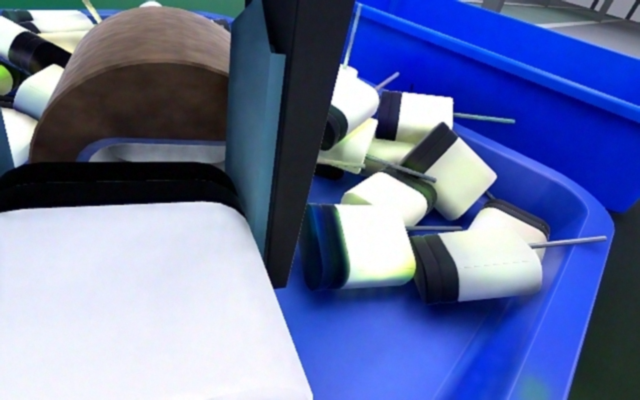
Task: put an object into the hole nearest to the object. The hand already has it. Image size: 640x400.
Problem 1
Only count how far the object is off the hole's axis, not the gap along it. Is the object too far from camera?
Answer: No

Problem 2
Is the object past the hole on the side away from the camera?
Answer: No

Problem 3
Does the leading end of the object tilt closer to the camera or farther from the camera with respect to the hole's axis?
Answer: farther

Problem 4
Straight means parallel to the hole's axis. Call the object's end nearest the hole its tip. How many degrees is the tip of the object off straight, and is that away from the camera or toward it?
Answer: 6°, away from the camera

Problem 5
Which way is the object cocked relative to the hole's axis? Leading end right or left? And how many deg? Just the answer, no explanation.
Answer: left, 2°

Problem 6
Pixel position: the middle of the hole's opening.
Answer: (177, 182)

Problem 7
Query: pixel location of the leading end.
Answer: (127, 211)

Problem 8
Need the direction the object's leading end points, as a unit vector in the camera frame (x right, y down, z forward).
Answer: [-0.36, -0.53, 0.77]

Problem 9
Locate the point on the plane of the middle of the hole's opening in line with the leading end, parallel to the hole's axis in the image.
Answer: (134, 141)

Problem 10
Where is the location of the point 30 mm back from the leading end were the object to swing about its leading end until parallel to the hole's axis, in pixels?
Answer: (113, 360)

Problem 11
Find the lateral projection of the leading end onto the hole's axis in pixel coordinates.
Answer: (181, 253)

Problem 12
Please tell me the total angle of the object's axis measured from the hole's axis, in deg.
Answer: 6°
